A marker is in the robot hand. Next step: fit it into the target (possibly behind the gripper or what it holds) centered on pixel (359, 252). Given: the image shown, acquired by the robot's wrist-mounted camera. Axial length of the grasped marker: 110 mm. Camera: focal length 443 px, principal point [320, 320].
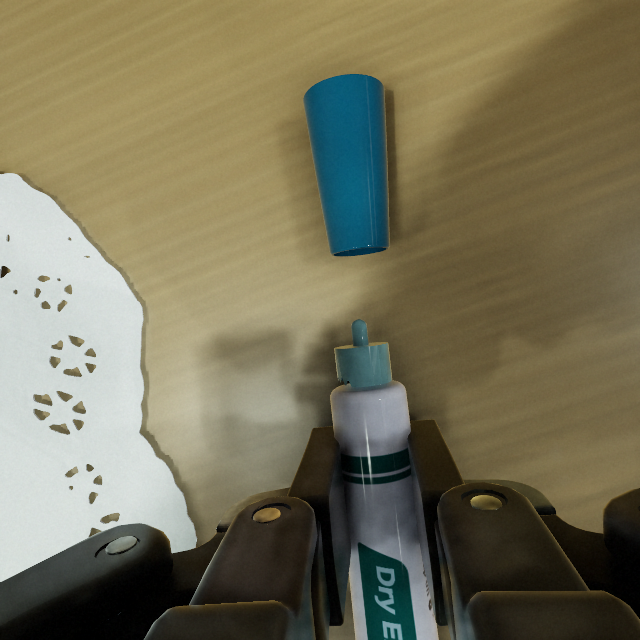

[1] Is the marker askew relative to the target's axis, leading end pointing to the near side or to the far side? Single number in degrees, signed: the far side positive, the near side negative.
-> +1
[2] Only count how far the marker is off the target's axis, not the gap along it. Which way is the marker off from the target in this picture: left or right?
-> left
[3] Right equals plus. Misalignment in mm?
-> -2.0 mm
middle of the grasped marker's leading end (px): [358, 318]
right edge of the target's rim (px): [386, 248]
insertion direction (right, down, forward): [-0.11, -0.99, -0.02]
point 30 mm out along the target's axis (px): [374, 387]
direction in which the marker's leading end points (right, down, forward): [-0.12, -0.99, 0.00]
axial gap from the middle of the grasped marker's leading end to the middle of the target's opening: 14.5 mm
